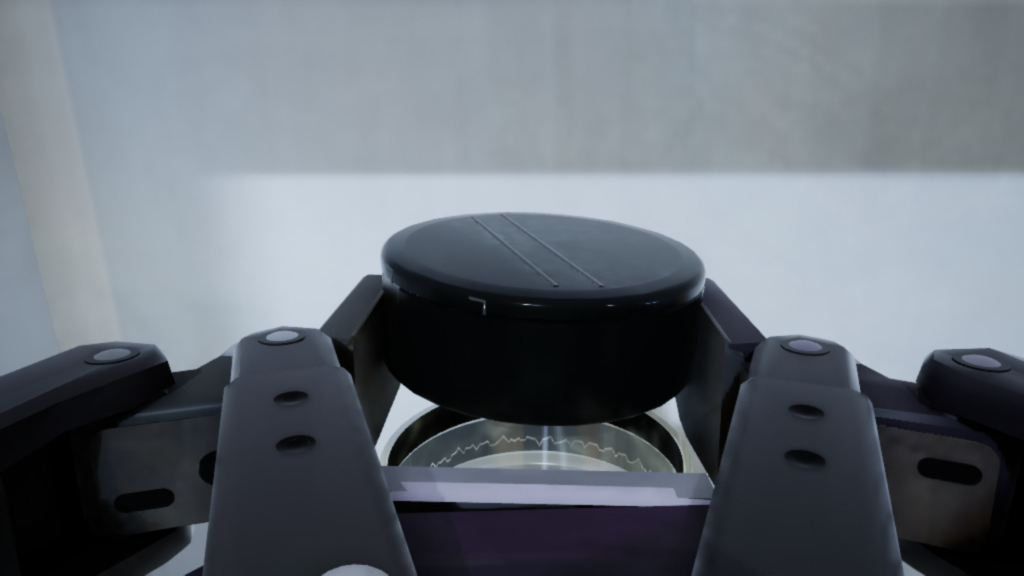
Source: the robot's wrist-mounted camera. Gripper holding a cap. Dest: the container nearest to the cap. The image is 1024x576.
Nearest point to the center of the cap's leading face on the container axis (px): (533, 401)
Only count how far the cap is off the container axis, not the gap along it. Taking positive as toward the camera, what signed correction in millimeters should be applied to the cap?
+20 mm
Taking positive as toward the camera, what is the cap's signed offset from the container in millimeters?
-20 mm
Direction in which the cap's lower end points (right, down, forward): [-0.04, 0.95, 0.32]
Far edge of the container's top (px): (533, 382)
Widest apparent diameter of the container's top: 316 px
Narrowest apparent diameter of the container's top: 173 px
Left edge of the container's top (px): (379, 452)
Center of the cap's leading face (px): (536, 350)
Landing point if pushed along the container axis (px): (536, 394)
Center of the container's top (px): (534, 451)
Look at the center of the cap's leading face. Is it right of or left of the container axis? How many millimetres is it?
Right, 1 mm
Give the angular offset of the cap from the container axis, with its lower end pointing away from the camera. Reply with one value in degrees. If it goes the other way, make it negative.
0
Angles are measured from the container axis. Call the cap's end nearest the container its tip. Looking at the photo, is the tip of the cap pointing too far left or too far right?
It's pointing too far left.
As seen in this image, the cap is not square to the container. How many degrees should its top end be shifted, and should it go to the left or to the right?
4 degrees, to the left
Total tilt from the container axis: 4°
